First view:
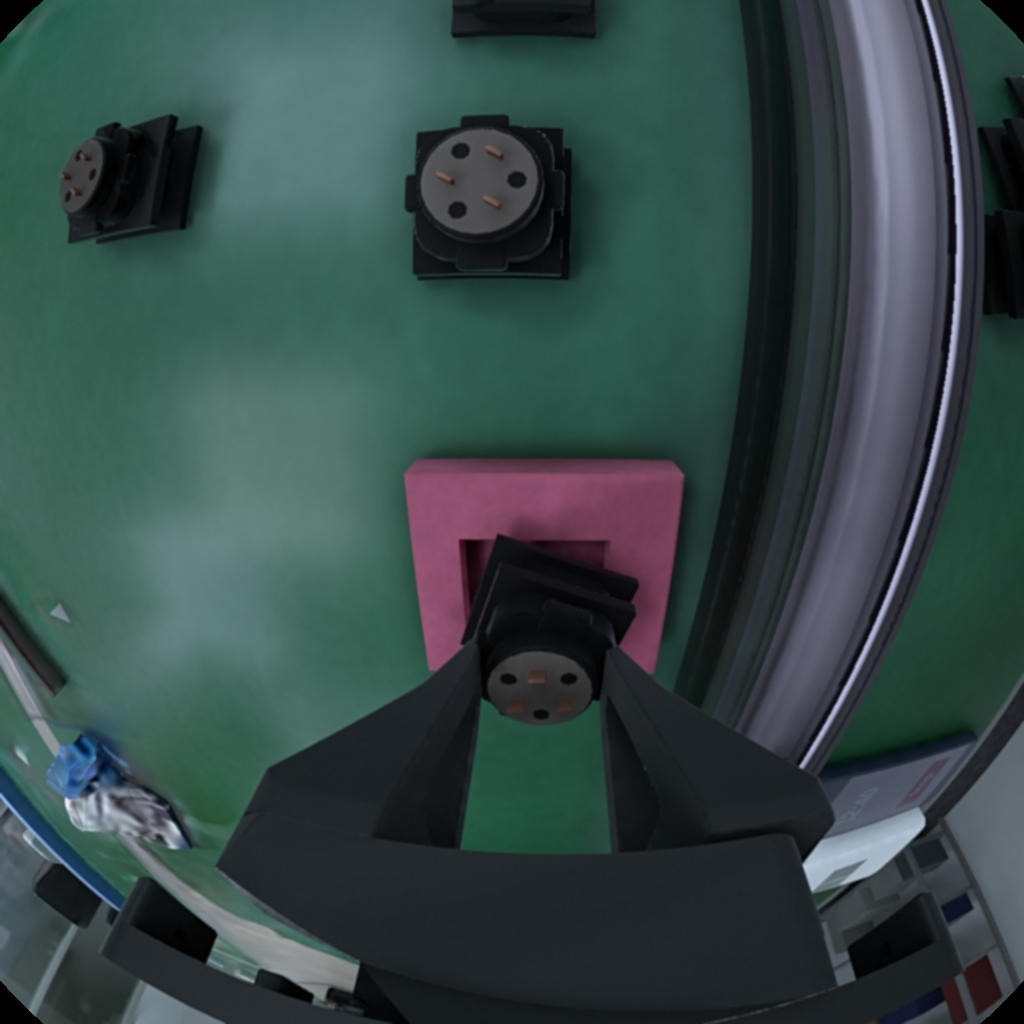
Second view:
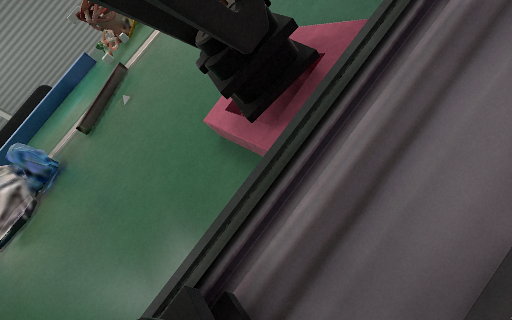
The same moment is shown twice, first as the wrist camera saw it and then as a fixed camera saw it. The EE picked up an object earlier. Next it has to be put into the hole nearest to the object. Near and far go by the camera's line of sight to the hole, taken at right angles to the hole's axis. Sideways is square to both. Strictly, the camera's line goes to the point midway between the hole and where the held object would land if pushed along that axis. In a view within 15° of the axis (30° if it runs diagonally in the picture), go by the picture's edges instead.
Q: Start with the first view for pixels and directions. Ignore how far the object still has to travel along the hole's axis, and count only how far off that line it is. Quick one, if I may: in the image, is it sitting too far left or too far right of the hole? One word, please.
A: right
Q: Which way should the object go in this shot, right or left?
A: It should go left.
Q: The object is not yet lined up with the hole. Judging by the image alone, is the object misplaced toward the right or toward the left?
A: Toward the right
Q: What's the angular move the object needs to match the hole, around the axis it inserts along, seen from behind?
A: 18.7 degrees counterclockwise
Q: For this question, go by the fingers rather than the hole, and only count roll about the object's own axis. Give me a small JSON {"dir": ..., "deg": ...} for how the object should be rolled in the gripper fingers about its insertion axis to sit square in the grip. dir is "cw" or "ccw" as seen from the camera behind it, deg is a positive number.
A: {"dir": "ccw", "deg": 17.7}
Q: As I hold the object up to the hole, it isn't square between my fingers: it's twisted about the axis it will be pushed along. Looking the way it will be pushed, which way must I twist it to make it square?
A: Counterclockwise
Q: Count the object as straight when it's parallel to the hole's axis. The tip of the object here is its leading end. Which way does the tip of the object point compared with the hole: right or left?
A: Right
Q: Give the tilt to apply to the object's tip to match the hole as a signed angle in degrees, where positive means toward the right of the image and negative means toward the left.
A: -2.3°
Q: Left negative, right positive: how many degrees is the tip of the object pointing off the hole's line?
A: 2.3°
